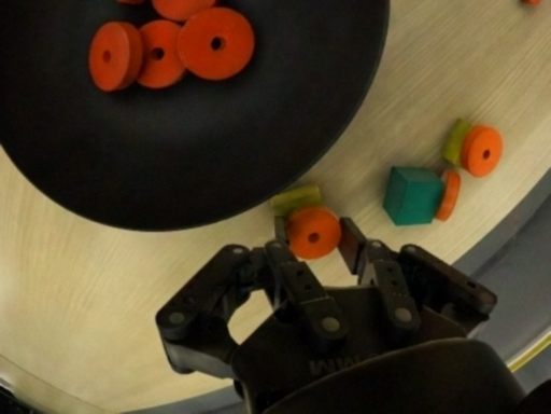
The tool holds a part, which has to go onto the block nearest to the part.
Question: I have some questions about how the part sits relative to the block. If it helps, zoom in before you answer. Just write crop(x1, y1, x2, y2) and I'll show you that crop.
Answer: crop(230, 160, 350, 280)
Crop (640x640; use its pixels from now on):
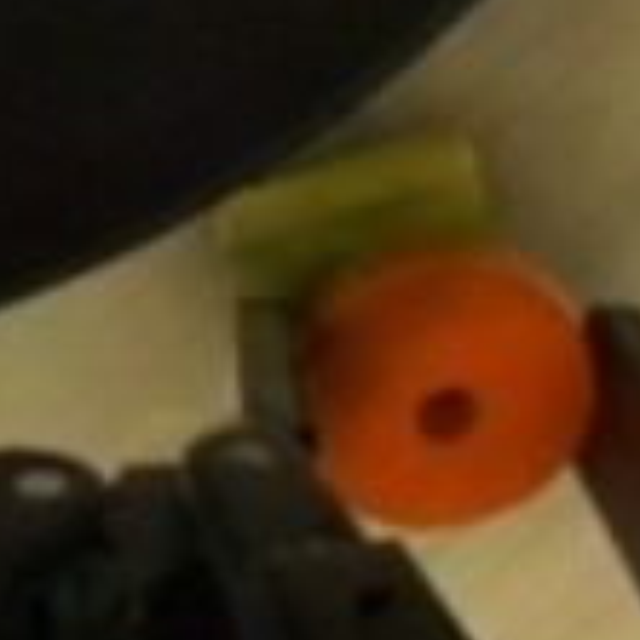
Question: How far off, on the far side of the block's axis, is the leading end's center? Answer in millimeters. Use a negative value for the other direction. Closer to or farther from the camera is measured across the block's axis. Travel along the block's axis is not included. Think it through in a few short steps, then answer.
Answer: Leading end at (432,366), block at (382,304)
Gap along the axis ≈ 3.8 mm
Pushed straight on, it lands at (427,348)
Its miss has a component of 54.0 px further from the camera
Scale that way ≈ 6.38 px/mm
Offset = 54.0 / 6.38 = 8.5 mm
=> 8.5
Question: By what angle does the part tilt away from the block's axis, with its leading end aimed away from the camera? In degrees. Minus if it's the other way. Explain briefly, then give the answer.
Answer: If it were straight, the part would be seen about 39° from end-on
It's seen about 34° from end-on
Its rear end leans 39 - 34 = 5° nearer to the camera, so its leading end points further from the camera
=> 5
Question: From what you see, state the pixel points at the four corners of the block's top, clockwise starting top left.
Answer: (218,247), (477,163), (531,357), (296,430)
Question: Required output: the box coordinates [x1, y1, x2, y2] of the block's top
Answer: [218, 163, 531, 430]
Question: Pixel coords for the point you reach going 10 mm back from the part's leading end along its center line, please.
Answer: (446,412)
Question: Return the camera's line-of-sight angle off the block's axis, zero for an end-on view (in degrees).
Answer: 36°
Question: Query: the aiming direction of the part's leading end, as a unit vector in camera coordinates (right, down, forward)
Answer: [-0.04, -0.47, 0.88]
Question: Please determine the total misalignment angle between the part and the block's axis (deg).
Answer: 5°
